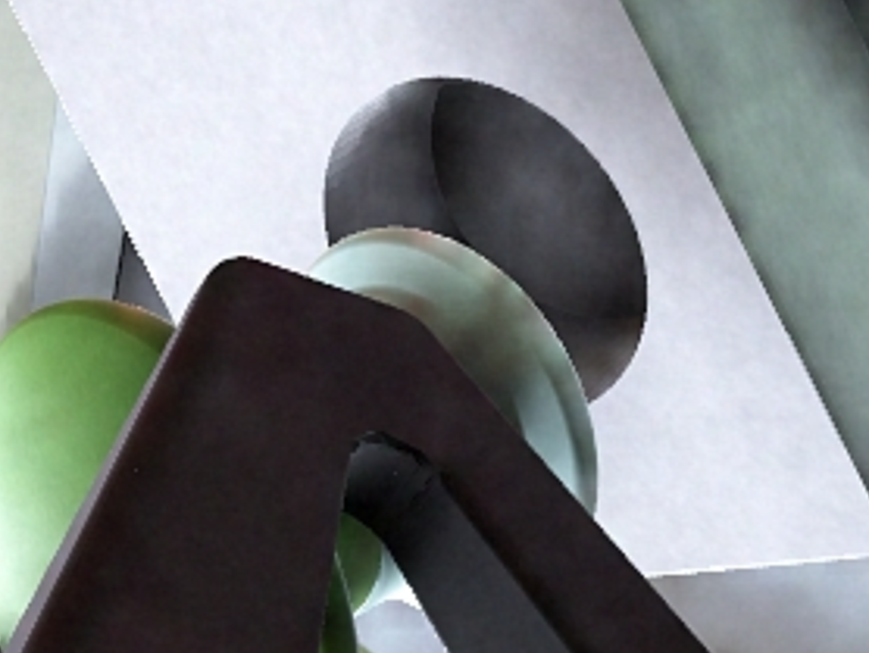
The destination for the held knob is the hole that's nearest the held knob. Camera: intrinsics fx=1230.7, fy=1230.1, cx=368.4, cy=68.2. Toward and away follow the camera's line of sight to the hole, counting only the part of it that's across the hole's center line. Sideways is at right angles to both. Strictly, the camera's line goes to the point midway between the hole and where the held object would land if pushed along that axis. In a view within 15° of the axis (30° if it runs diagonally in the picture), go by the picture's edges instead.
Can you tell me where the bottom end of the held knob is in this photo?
[430, 417]

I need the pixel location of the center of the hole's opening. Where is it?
[472, 252]

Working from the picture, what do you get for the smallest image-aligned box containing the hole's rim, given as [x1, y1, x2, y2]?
[323, 76, 647, 417]

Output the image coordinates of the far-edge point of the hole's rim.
[379, 342]

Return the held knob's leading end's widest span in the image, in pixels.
411 px

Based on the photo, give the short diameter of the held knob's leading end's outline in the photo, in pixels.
283 px

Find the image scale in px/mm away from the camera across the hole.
8.5

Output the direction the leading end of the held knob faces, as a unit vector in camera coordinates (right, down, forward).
[0.65, -0.13, 0.75]

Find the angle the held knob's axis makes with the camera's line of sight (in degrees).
44.6°

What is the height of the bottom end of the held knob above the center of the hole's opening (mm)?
16 mm

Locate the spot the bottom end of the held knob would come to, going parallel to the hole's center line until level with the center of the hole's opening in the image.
[526, 322]

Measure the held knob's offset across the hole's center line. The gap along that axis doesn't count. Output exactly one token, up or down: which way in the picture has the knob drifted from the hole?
down

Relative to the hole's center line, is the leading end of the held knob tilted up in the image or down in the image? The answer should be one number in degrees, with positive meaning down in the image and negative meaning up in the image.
10.7

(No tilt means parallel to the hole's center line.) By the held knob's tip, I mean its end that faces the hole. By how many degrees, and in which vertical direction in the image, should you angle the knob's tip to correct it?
10.7° up
